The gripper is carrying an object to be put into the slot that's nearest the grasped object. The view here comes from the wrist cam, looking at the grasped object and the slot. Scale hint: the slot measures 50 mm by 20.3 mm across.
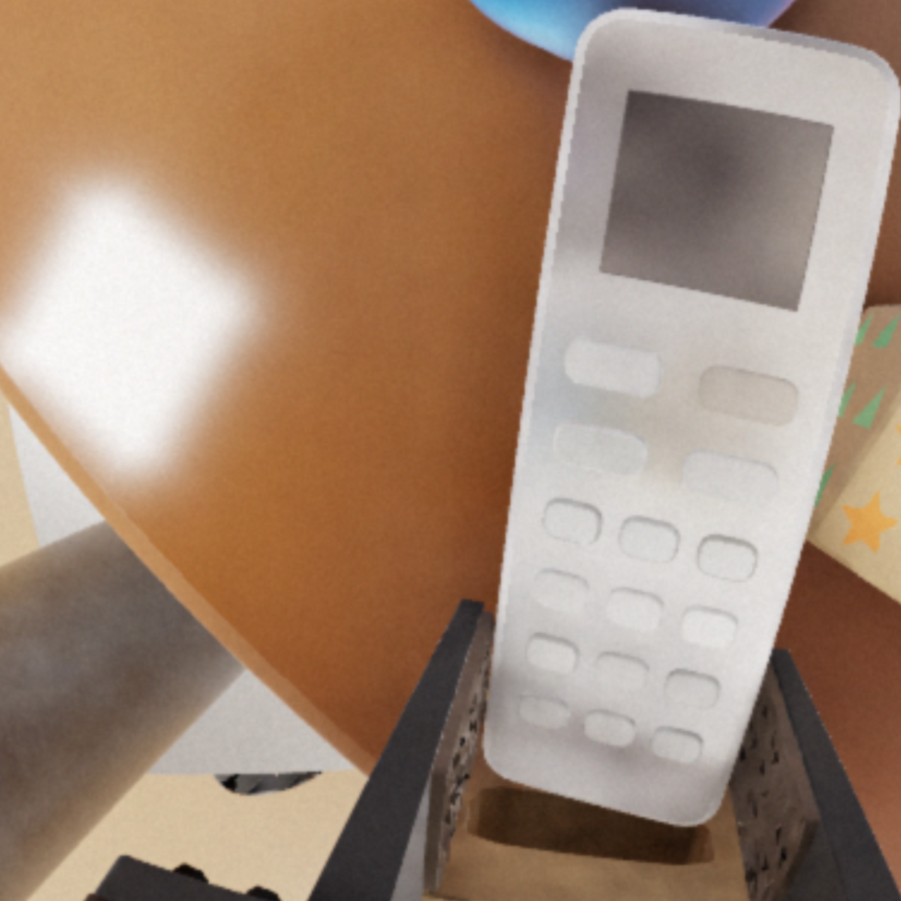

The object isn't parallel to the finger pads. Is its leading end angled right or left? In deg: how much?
Right, 1 degree
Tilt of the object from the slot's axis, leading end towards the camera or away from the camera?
Away
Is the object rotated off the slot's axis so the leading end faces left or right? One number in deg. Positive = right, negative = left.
-2
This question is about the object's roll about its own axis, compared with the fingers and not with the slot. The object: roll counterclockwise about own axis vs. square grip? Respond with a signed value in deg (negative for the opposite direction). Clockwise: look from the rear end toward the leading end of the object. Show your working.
Across its leading end, its midline runs from (501, 757) to (699, 810)
Square in the fingers, that would run from (496, 769) to (700, 796)
So it's rolled about 11° clockwise
So: -11
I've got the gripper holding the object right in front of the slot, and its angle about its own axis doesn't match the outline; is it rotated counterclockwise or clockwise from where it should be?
It's rotated 11° clockwise from where it should be.
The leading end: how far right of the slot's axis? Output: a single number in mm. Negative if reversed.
0.3
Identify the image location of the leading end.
(599, 784)
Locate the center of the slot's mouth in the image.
(590, 826)
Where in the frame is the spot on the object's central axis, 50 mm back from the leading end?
(646, 569)
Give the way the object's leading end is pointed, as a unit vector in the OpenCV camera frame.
[-0.15, 0.91, 0.39]
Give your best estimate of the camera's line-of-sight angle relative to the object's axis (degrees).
45 degrees
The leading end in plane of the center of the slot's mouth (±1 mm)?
No
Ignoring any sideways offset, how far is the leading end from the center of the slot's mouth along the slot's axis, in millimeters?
10.4 mm
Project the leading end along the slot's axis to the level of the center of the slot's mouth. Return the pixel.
(592, 826)
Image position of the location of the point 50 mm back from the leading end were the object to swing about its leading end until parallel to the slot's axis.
(640, 545)
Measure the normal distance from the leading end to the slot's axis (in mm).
0.4 mm
